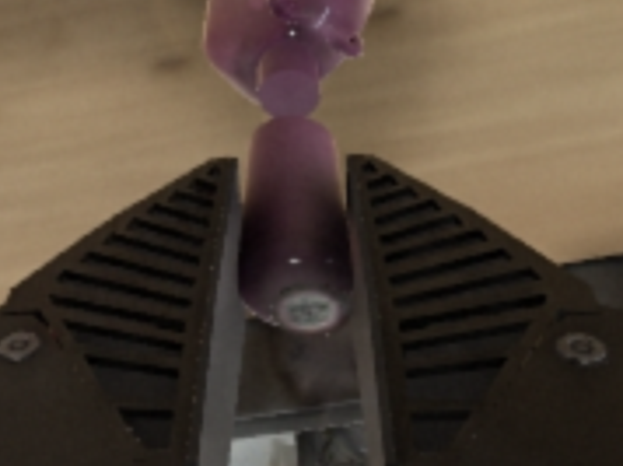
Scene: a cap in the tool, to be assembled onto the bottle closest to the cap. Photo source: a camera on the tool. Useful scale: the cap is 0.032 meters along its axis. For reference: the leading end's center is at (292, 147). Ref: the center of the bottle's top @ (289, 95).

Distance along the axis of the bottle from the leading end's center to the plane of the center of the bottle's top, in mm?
15 mm

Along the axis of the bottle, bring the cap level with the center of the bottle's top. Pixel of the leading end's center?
(289, 96)

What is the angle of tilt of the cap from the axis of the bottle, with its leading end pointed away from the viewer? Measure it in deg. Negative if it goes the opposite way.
-3

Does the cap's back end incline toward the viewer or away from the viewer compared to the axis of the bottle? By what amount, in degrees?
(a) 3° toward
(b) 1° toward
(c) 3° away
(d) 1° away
c

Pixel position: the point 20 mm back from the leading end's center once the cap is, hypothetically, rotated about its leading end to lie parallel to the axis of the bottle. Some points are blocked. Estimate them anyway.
(295, 229)

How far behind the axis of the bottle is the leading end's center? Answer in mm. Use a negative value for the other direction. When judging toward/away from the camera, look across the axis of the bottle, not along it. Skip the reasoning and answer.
0

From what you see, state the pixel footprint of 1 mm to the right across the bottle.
5.4
